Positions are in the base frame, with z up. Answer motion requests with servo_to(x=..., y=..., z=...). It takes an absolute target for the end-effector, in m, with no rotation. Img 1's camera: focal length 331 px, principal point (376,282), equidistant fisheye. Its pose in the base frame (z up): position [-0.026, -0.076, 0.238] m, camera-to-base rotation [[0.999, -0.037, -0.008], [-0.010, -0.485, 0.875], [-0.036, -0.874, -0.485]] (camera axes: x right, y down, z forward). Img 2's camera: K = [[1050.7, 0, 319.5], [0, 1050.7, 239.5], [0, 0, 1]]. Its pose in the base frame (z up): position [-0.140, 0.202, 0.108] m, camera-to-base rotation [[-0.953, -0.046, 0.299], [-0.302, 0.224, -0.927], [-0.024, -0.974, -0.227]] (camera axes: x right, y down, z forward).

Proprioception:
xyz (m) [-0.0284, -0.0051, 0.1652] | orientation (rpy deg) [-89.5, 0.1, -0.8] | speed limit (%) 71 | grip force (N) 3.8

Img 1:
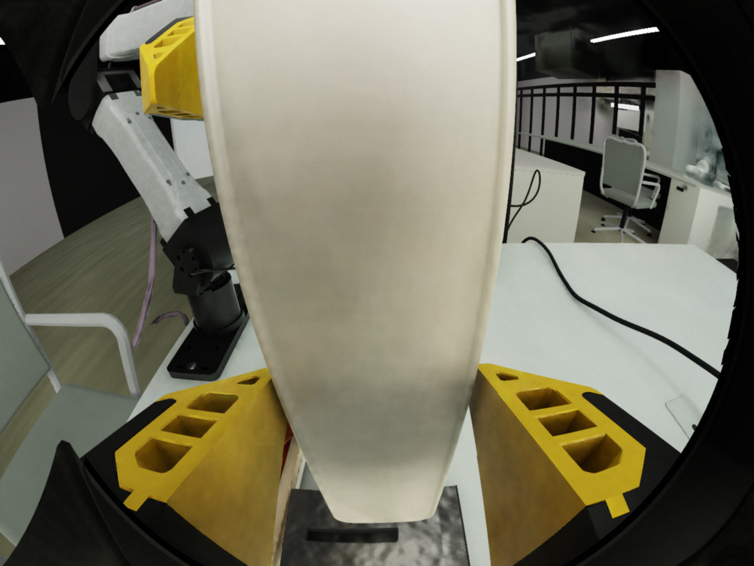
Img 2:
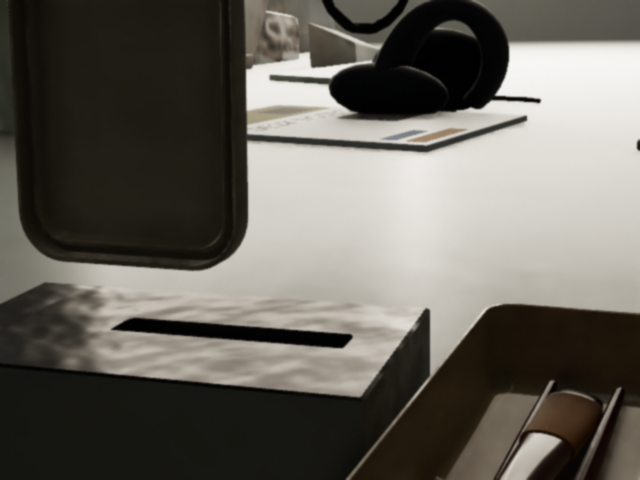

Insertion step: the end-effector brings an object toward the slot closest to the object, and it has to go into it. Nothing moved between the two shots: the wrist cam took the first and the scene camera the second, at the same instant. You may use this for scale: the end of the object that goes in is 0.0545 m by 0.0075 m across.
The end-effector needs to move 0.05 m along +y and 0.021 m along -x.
servo_to(x=-0.0494, y=0.0449, z=0.1652)
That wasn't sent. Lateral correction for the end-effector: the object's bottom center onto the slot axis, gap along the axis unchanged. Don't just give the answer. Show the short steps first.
Now at [-0.0284, -0.0051, 0.1652]
Move by [-0.0204, -0.0060, 0.0000]
x: -0.0284 - 0.0204 = -0.0488
y: -0.0051 - 0.0060 = -0.0111
z: 0.1652 + 0.0000 = 0.1652
Final answer: servo_to(x=-0.0488, y=-0.0111, z=0.1652)
